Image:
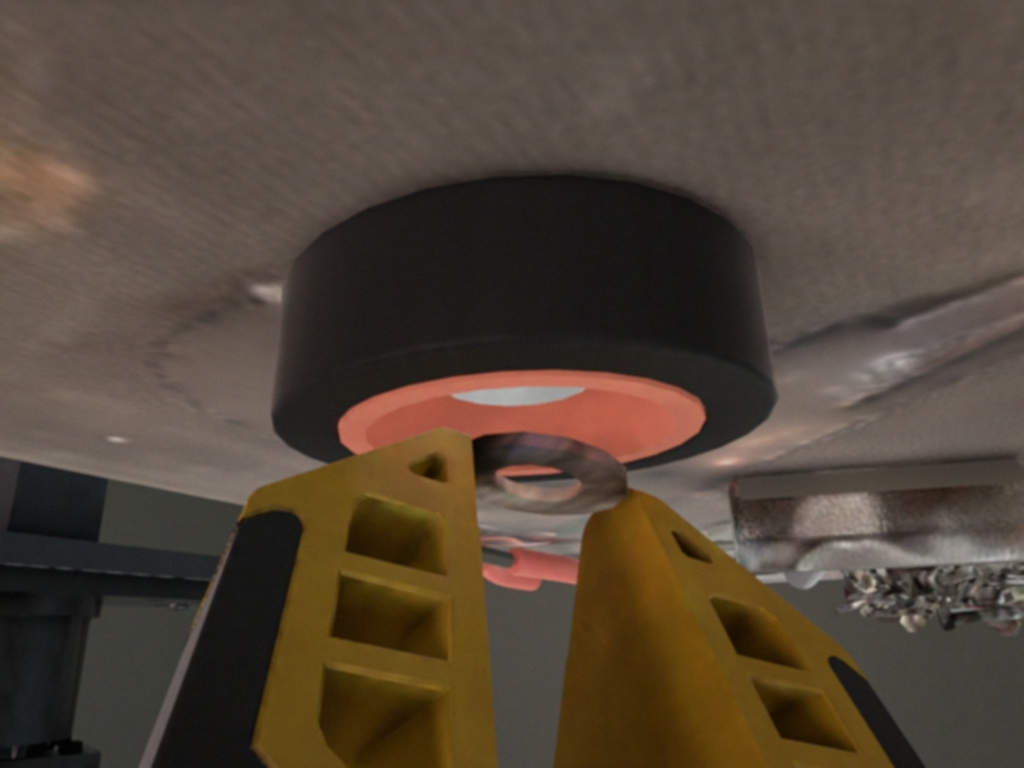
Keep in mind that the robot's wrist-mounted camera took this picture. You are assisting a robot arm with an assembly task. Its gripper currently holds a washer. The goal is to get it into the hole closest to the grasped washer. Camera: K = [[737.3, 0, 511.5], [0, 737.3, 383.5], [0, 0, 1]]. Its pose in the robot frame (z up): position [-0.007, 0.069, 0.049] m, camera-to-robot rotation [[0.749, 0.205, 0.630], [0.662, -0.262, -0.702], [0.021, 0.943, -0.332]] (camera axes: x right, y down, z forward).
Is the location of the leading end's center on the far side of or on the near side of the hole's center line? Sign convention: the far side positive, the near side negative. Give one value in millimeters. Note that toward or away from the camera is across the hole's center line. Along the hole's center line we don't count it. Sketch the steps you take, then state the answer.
Leading end at [539, 471], hole at [517, 436]
Gap along the axis ≈ 4.1 mm
Pushed straight in, it lands at [538, 444]
Its miss has a component of 8.4 px to the far side
Scale that way ≈ 1.76 px/mm
Offset = 8.4 / 1.76 = 4.8 mm
So: 4.8
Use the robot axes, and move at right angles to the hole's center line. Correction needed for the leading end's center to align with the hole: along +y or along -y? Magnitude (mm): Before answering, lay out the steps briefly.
Move right ≈ -3.0 mm, along [0.73, 0.68, 0.00]
Move to the far side ≈ -4.8 mm, along [0.68, -0.73, 0.00]
y: -3.0 × 0.68 + -4.8 × -0.73 = 1.5 mm
So: +y, 1.5 mm
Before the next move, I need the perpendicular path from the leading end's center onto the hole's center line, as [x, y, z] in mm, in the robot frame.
[-5.4, 1.5, 0.0]
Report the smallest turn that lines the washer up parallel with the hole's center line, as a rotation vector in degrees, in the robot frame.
[2, 13, 0]
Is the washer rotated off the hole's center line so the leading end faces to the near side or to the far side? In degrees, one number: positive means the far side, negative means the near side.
11
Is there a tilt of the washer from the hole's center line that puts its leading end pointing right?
yes
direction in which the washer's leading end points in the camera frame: [0.13, -0.86, 0.49]
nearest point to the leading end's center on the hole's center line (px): [518, 464]
